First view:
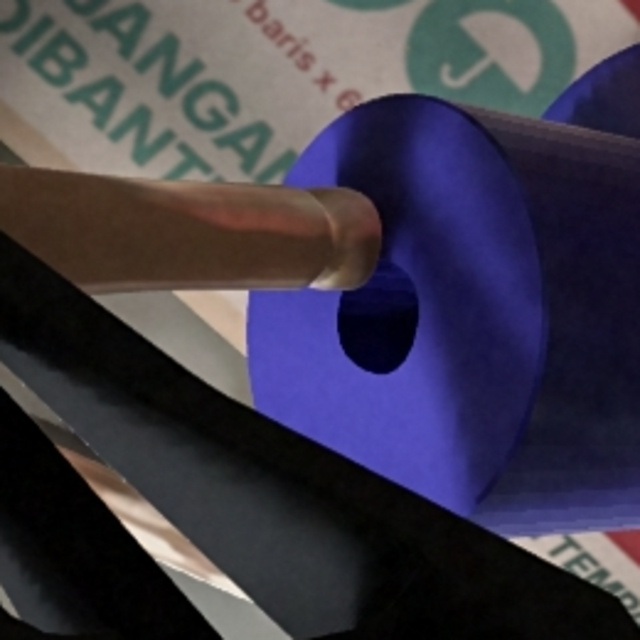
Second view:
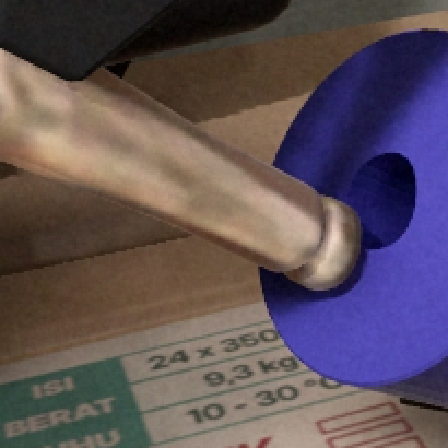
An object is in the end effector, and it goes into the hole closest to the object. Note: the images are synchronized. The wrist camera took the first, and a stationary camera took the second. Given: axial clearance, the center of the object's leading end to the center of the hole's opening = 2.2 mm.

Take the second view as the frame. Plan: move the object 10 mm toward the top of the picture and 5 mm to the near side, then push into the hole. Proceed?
Not yet. Tilt the object's back end 6 degrees toward the bottom of the picture, pivoting on its leading end. Then make that move, and slide it straight in.
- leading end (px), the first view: (345, 238)
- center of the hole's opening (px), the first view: (376, 315)
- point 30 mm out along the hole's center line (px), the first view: (187, 302)
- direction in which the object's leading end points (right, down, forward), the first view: [0.71, 0.03, 0.70]
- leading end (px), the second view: (330, 248)
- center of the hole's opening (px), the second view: (380, 200)
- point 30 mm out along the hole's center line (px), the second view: (245, 148)
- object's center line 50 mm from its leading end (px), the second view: (97, 133)
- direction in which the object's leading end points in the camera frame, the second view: [0.65, 0.38, 0.66]
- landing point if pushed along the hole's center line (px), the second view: (340, 251)
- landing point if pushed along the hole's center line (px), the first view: (358, 239)
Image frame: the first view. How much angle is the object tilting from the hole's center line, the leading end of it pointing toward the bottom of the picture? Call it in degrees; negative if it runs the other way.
-4
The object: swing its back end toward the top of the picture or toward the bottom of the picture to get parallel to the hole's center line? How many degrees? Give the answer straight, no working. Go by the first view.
up, 4 degrees
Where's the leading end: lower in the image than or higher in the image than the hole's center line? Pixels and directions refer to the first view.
higher
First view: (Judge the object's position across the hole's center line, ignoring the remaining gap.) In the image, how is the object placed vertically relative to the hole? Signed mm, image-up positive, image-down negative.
+10 mm
